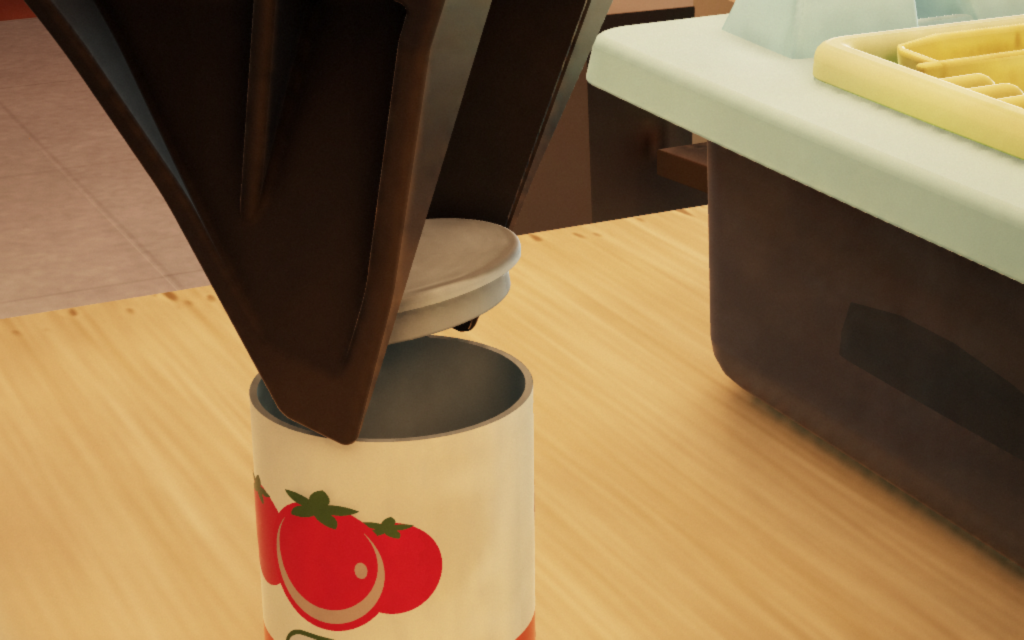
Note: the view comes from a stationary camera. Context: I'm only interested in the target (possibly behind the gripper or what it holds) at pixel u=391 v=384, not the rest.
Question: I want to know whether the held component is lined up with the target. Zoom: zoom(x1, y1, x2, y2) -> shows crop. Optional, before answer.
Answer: zoom(120, 110, 650, 640)
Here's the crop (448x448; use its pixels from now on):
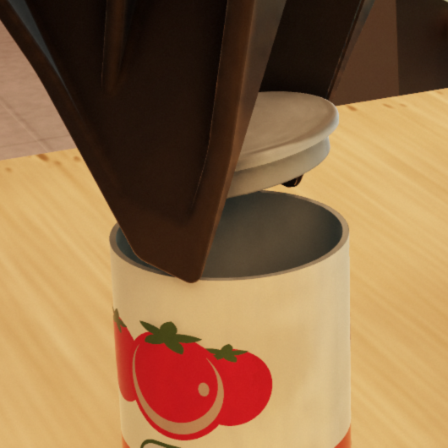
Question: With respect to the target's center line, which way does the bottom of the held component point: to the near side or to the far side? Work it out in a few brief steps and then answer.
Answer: If it were straight, the held component would be seen about 70° from end-on
It's seen about 73° from end-on
Its tail end leans 73 - 70 = 3° to the far side, so its bottom points to the near side
Answer: near side
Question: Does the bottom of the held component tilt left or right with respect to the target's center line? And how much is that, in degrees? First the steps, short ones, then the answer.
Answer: Bottom at (219, 165)
10 mm back along its center line: (209, 113)
If it were straight, that would be at (217, 113)
The difference has a component of 7.3 px left
At about 5.53 px/mm, that's 7.3 / 5.53 = 1.3 mm
Its tail end leans asin(1.3 / 10) = 7° that way, so its bottom points right
Answer: 7° right
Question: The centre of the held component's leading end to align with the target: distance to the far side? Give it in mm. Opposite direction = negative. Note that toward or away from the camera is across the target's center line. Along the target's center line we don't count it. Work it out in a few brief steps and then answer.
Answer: Bottom at (219, 165), target at (229, 232)
Gap along the axis ≈ 12.5 mm
Pushed straight in, it lands at (221, 228)
Its miss has a component of 3.8 px to the far side
Scale that way ≈ 2.04 px/mm
Offset = 3.8 / 2.04 = 1.9 mm
Answer: -1.9
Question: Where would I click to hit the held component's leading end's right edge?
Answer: (330, 146)
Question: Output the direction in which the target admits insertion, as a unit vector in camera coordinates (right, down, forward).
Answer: [0.01, 0.94, 0.35]
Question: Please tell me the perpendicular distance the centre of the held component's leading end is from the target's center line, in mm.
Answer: 2.4
